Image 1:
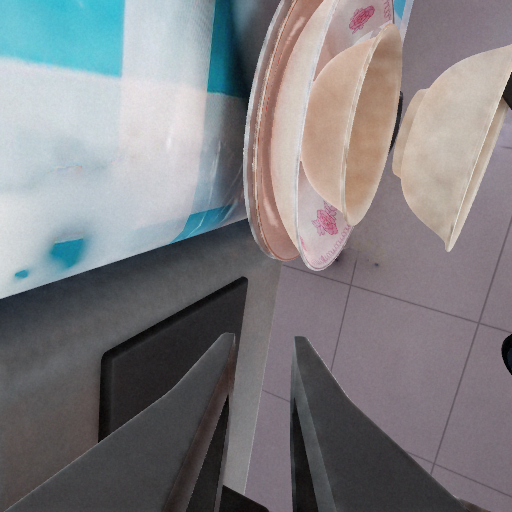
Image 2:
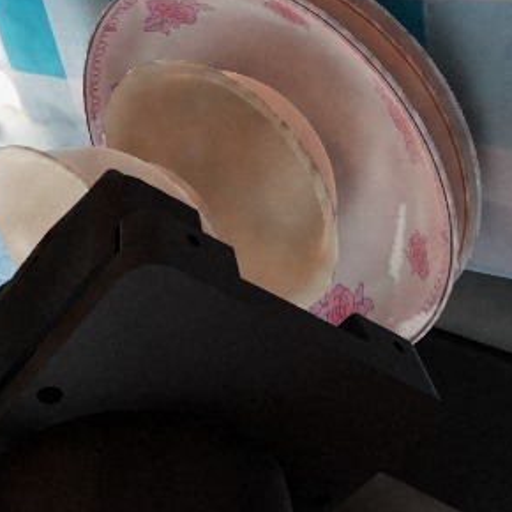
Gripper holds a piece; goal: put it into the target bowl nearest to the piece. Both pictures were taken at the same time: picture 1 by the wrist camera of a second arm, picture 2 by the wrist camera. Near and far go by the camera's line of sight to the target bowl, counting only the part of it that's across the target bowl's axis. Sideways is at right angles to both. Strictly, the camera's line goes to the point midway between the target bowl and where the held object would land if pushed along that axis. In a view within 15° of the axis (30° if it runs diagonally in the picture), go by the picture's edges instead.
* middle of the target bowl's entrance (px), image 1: (375, 130)
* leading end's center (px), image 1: (408, 133)
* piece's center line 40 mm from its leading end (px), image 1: (481, 149)
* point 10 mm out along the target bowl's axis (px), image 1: (392, 132)
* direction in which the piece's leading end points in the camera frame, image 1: [-0.85, -0.33, 0.41]
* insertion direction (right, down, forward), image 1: [-0.89, -0.26, 0.39]
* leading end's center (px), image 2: (174, 216)
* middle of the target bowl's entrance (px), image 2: (208, 193)
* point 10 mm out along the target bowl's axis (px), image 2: (192, 207)
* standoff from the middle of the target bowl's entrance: 19 mm
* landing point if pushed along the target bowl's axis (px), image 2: (205, 190)
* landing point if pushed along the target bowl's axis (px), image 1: (375, 128)

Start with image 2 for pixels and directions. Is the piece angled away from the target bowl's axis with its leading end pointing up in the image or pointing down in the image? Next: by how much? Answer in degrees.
up, 1°

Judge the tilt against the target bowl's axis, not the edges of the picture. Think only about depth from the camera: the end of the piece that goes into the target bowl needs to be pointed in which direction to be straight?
Away from the camera

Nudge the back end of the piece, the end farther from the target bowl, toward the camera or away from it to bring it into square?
Toward the camera
